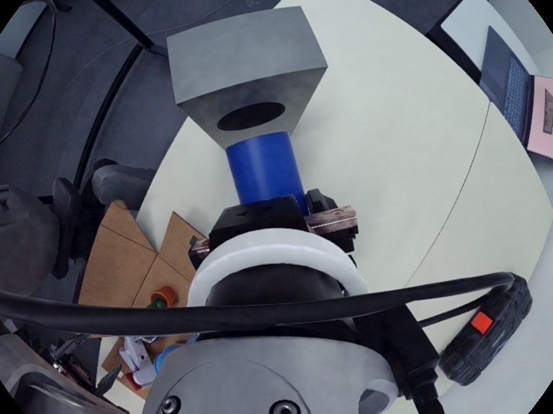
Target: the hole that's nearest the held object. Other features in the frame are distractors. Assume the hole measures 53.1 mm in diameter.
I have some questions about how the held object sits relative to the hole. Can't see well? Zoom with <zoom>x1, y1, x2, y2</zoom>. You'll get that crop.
<zoom>170, 50, 320, 200</zoom>
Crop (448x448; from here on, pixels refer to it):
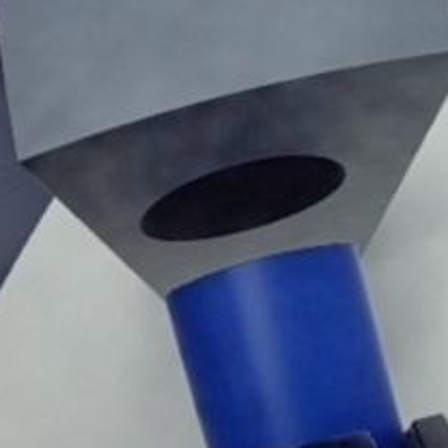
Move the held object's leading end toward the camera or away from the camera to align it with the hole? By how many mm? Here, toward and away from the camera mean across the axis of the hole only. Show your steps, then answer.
Leading end at (260, 272), hole at (243, 202)
Gap along the axis ≈ 17.9 mm
Pushed straight in, it lands at (242, 208)
Its miss has a component of 5.5 px away from the camera
Scale that way ≈ 1.19 px/mm
Offset = 5.5 / 1.19 = 4.6 mm
=> toward, 4.6 mm
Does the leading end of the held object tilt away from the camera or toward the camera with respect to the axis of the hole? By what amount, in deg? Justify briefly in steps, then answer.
If it were straight, the held object would be seen about 78° from end-on
It's seen about 83° from end-on
Its tail end leans 83 - 78 = 5° away from the camera, so its leading end points toward the camera
=> toward, 5 deg
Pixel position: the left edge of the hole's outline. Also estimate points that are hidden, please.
(142, 232)
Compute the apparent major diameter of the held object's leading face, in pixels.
198 px
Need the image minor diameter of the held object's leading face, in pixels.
24 px
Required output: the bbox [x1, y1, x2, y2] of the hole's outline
[140, 155, 346, 241]
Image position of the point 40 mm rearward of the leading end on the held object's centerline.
(300, 423)
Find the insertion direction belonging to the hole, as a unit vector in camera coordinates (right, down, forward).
[-0.27, -0.96, -0.09]
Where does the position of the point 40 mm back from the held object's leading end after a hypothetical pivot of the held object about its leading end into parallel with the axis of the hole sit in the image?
(302, 423)
